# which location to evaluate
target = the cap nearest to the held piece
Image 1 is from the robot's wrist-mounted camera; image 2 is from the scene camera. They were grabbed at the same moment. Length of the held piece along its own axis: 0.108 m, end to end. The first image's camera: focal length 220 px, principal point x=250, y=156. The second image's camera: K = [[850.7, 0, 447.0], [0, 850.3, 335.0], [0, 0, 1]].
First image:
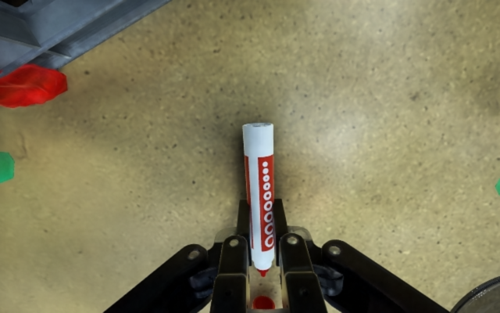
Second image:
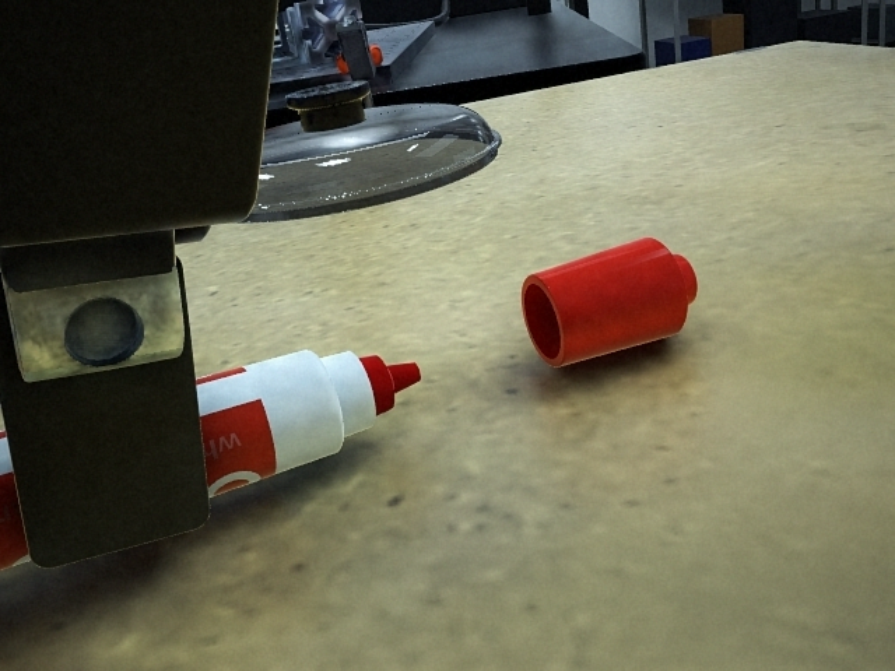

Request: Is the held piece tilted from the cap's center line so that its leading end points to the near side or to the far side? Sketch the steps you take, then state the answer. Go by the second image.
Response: If it were straight, the held piece would be seen about 77° from end-on
It's seen about 68° from end-on
Its tail end leans 77 - 68 = 9° to the near side, so its leading end points to the far side
=> far side
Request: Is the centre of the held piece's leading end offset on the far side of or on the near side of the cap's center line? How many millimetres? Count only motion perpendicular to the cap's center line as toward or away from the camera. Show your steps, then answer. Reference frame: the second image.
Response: The second image: leading end at x=416, y=371, cap at x=541, y=321
The first image: leading end at x=263, y=275, cap at x=263, y=304
Let g be the gap along the axis, d the offset away from the second image's camera, and s the offset downward in the second image
s ≈ 1.9 mm
In the second image it looks 21.4 mm out along the axis: 0.93 g + 0.37 d = 21.4
In the first image it looks -3.2 mm across the axis (right is positive): 0.83 d - 0.55 s = -3.2
Solving: g = 24.0 mm, d = -2.6 mm
=> near side, 2.6 mm
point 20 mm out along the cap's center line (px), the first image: x=267, y=281
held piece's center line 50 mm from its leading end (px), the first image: x=260, y=212
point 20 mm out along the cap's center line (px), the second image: x=432, y=354
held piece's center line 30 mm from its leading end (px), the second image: x=232, y=428
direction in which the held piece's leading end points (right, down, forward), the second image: [0.87, -0.26, 0.42]
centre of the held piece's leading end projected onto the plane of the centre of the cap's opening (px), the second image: x=550, y=330
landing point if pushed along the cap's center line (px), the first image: x=259, y=303
